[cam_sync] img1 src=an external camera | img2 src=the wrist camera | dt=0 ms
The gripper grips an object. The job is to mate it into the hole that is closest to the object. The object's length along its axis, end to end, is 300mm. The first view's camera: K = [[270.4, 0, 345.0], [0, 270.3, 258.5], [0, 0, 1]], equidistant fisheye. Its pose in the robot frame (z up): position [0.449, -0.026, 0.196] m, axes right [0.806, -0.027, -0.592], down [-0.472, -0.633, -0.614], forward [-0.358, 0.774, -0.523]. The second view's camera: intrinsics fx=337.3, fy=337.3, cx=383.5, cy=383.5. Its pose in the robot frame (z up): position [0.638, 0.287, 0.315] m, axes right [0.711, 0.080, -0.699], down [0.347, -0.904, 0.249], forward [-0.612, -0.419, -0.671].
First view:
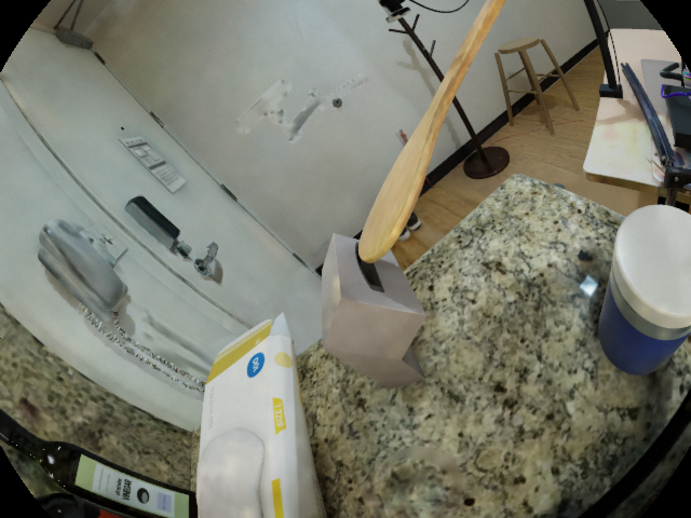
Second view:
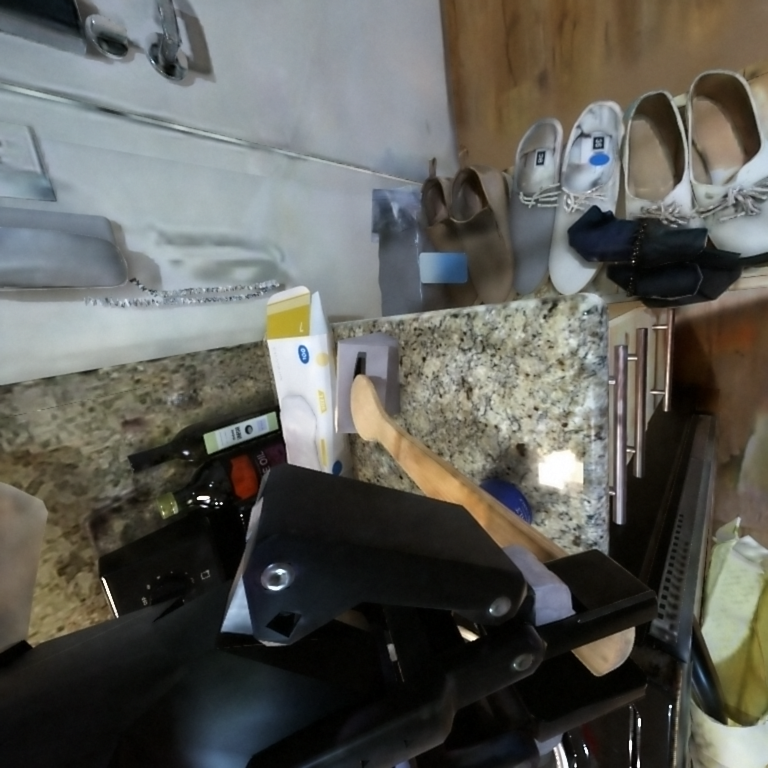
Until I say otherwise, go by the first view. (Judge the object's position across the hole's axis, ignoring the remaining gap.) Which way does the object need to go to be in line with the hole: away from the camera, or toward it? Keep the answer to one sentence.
It needs to go away from the camera.
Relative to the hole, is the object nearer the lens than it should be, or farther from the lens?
Nearer
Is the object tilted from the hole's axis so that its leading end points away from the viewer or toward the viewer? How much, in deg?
Toward, 2 degrees
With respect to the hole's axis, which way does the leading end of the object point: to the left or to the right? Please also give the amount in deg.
Left, 9 degrees
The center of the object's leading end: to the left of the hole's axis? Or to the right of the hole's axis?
Left
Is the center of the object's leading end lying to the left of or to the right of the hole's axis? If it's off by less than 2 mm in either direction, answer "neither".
Left
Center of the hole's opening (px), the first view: (365, 262)
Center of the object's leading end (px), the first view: (361, 256)
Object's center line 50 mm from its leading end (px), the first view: (397, 191)
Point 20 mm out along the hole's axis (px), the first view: (374, 238)
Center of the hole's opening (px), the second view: (358, 386)
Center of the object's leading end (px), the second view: (352, 396)
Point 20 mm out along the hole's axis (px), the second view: (361, 390)
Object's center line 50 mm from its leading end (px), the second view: (365, 409)
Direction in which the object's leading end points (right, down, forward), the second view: [-0.33, -0.21, 0.92]
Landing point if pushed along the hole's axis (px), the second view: (351, 395)
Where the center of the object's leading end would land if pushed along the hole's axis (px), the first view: (357, 266)
